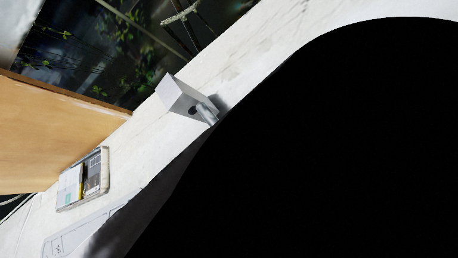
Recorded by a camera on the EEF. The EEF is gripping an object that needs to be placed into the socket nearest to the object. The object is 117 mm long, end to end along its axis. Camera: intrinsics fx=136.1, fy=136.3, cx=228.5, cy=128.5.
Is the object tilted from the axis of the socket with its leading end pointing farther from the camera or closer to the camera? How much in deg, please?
14° closer
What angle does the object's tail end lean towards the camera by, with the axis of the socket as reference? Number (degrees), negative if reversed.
-14
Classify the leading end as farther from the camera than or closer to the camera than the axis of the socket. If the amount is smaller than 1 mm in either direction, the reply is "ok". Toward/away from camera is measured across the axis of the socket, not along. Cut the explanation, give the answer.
closer
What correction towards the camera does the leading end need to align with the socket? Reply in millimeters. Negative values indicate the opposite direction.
-8.2
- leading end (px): (199, 104)
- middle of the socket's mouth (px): (193, 110)
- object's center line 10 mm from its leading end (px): (206, 113)
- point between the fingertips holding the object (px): (239, 154)
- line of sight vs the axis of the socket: 50°
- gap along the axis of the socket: 5.3 mm
